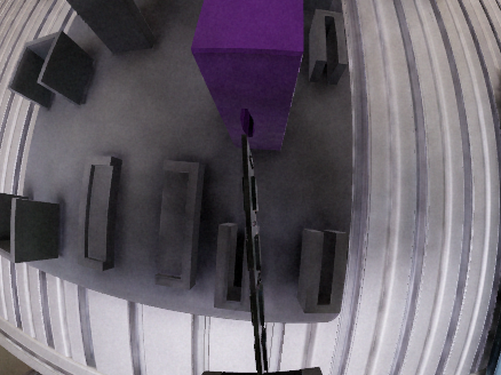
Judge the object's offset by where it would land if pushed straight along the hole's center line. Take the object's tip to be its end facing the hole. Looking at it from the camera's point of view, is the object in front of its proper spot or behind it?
front

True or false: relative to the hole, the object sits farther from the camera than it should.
False

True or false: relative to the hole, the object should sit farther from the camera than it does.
True

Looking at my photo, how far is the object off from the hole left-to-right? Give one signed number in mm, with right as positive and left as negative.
+0.9 mm

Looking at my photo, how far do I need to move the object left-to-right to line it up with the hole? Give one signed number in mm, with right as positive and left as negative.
-0.9 mm

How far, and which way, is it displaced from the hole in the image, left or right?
0.9 mm right

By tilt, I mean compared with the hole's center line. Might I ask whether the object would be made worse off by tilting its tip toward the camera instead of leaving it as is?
No

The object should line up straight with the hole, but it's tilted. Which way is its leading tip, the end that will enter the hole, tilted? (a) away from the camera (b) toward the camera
a

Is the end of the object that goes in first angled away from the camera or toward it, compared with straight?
away

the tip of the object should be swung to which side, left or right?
right
